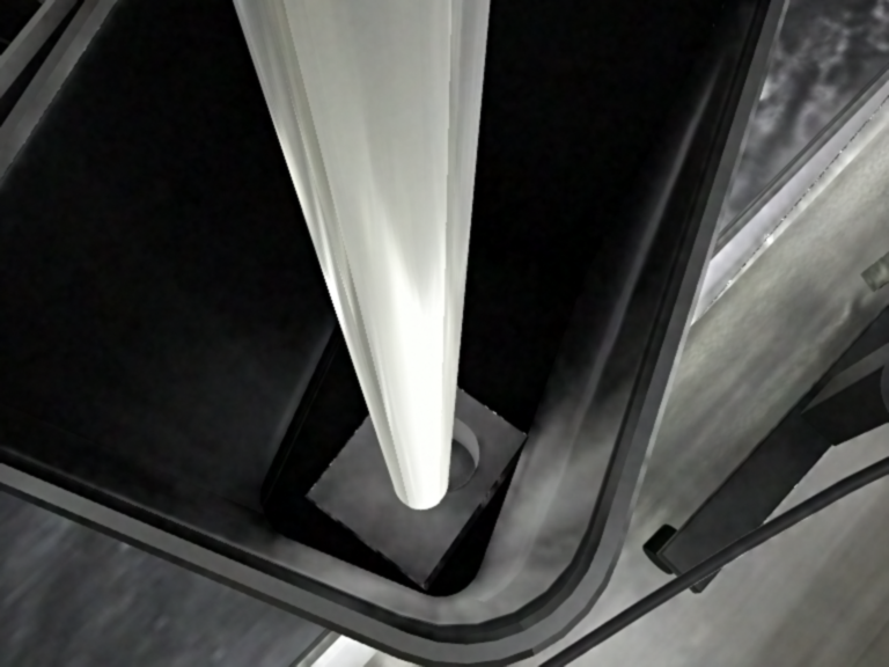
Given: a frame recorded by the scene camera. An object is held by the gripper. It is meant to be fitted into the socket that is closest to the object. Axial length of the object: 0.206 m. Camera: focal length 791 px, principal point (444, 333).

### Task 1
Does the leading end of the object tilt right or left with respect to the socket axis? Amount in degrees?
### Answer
1° left
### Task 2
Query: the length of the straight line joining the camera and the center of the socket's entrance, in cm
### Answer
14.9 cm
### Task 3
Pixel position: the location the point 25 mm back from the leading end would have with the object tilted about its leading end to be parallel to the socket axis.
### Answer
(415, 456)
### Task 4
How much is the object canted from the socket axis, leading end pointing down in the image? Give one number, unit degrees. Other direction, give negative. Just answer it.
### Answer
0
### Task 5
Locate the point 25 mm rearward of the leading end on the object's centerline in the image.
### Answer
(418, 455)
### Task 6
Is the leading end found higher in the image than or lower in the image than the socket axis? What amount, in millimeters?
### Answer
5 mm lower
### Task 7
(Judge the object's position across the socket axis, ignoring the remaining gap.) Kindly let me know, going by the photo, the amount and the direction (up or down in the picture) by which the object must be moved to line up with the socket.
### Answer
Up, 5 mm
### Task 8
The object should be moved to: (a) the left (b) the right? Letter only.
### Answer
b
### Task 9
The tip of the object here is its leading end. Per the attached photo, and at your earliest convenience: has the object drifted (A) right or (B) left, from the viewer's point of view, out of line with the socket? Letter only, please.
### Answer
B
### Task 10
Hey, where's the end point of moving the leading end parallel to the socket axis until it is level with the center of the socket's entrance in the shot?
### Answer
(421, 481)
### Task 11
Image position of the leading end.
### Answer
(421, 481)
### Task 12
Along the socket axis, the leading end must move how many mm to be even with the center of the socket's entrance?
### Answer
Hard to tell when looking along the axis: about 0 to 9 mm. A side view would settle it.
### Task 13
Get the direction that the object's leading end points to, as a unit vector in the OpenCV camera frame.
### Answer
[-0.01, 0.34, 0.94]
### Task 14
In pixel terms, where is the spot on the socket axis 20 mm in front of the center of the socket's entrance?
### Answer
(440, 429)
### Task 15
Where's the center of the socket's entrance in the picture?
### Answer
(441, 452)
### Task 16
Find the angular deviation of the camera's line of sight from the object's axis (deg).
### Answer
9
